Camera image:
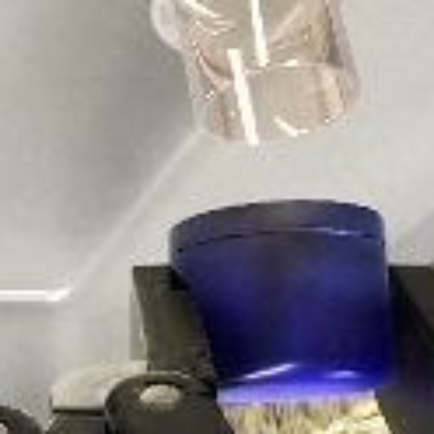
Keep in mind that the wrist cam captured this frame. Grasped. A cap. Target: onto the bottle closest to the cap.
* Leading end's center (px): [274, 227]
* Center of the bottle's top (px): [278, 105]
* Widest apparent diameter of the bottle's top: 167 px
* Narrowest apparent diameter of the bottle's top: 79 px
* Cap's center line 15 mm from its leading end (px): [282, 332]
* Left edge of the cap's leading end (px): [168, 236]
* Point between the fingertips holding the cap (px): [273, 325]
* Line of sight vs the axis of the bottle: 62°
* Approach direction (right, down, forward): [-0.16, -0.91, 0.39]
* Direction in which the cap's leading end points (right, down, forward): [-0.04, -0.97, 0.24]
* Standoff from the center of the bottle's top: 20.5 mm
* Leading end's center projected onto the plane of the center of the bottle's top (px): [248, 103]
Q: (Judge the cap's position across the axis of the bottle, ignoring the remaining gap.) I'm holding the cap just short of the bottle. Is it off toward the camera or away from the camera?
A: It's off toward the camera.
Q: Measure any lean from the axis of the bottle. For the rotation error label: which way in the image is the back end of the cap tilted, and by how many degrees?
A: Left, 8°
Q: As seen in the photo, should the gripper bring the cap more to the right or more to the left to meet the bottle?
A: It should bring it more to the right.
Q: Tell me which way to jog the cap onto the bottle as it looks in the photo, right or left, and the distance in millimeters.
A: Right, 4.3 millimeters
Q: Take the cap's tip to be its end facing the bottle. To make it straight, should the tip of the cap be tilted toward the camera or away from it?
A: The tip should be tilted 8° away from the camera.
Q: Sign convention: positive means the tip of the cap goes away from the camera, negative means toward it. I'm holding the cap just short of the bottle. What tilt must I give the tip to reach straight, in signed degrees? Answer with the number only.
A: 8
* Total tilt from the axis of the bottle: 12°
